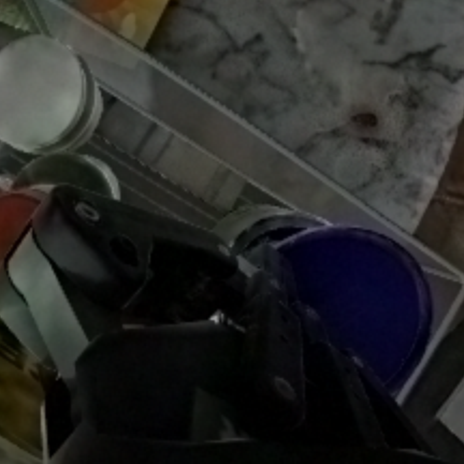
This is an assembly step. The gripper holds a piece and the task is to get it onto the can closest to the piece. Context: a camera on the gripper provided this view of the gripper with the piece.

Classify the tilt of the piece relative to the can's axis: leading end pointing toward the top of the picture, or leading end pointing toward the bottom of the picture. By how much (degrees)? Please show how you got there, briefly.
Leading end at (329, 325)
10 mm back along its center line: (336, 336)
If it were straight, that would be at (340, 333)
The difference has a component of 2.4 px toward the bottom of the picture
At about 2.39 px/mm, that's 2.4 / 2.39 = 1.0 mm
Its tail end leans asin(1.0 / 10) = 6° that way, so its leading end points toward the top of the picture
Final answer: Up, 6°
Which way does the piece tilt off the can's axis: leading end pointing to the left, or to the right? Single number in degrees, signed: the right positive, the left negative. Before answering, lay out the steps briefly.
Leading end at (329, 325)
10 mm back along its center line: (336, 336)
If it were straight, that would be at (340, 333)
The difference has a component of 3.0 px to the left
At about 2.35 px/mm, that's 3.0 / 2.35 = 1.3 mm
Its tail end leans asin(1.3 / 10) = 7° that way, so its leading end points to the right
Final answer: +7
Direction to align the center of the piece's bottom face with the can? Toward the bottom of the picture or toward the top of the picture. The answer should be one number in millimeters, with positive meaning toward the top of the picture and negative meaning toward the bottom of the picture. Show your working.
Leading end at (329, 325), can at (290, 290)
Gap along the axis ≈ 69.9 mm
Pushed straight on, it lands at (277, 285)
Its miss has a component of 6.0 px toward the top of the picture
Scale that way ≈ 1.78 px/mm
Offset = 6.0 / 1.78 = 3.4 mm
Final answer: -3.4
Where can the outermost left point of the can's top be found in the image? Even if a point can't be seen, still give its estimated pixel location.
(212, 297)
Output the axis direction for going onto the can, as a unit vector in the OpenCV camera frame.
[-0.37, -0.14, 0.92]
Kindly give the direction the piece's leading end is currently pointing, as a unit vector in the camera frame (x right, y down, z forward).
[-0.24, -0.25, 0.94]
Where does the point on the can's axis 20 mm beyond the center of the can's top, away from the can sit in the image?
(303, 300)
